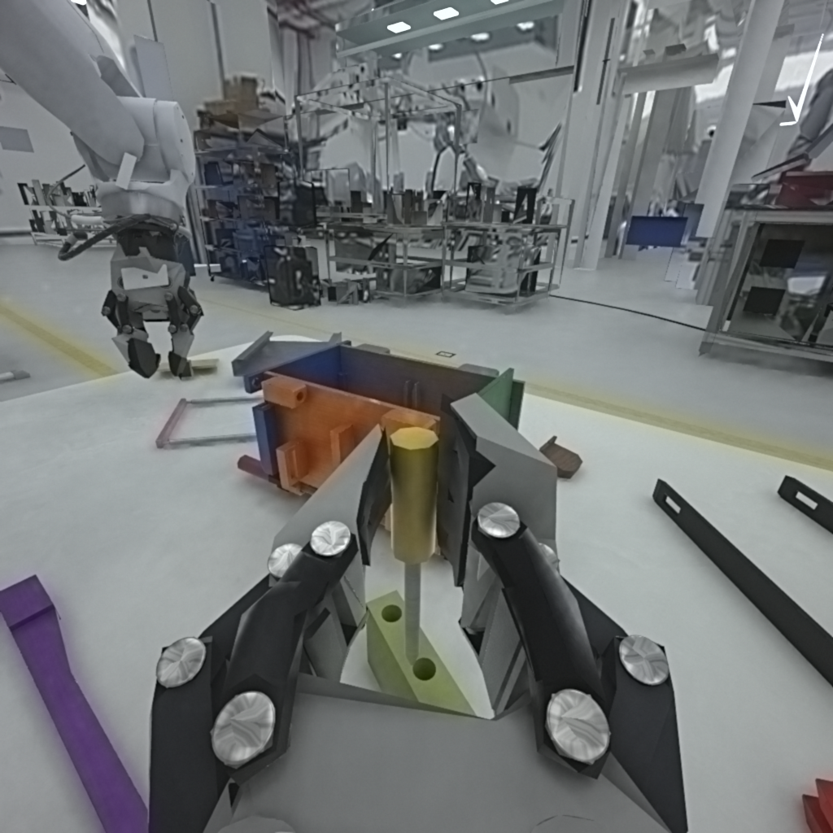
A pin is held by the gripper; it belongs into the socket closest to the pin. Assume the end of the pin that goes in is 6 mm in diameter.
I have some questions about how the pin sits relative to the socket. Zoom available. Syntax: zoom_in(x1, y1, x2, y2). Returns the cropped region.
zoom_in(320, 590, 470, 740)
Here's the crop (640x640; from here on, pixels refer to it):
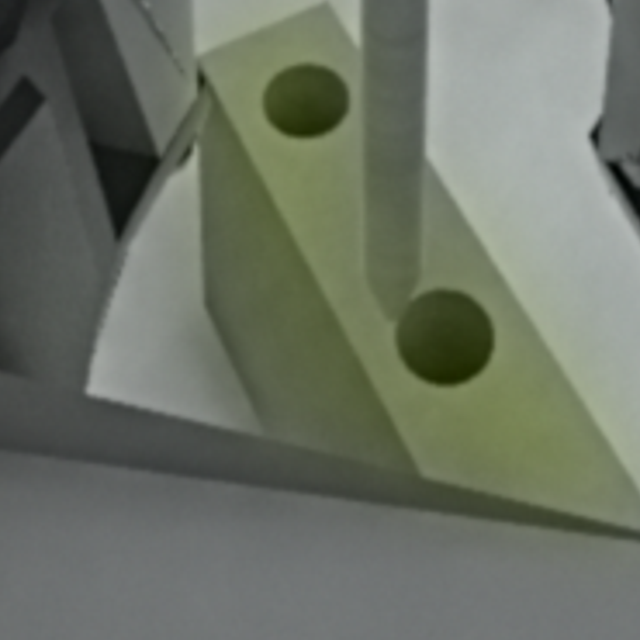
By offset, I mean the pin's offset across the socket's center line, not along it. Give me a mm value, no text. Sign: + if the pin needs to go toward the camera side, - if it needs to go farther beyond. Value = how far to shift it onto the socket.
-7
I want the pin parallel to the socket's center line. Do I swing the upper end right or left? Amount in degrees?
1° right
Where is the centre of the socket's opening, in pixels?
(445, 336)
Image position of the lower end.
(391, 314)
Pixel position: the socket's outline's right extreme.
(495, 339)
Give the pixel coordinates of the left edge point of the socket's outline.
(394, 333)
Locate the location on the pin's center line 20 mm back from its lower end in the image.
(393, 169)
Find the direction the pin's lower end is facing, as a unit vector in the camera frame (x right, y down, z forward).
[-0.01, 0.91, 0.42]
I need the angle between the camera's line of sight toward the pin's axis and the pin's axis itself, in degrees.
35
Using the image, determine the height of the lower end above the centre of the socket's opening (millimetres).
13
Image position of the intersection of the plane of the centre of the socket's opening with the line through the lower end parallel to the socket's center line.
(388, 399)
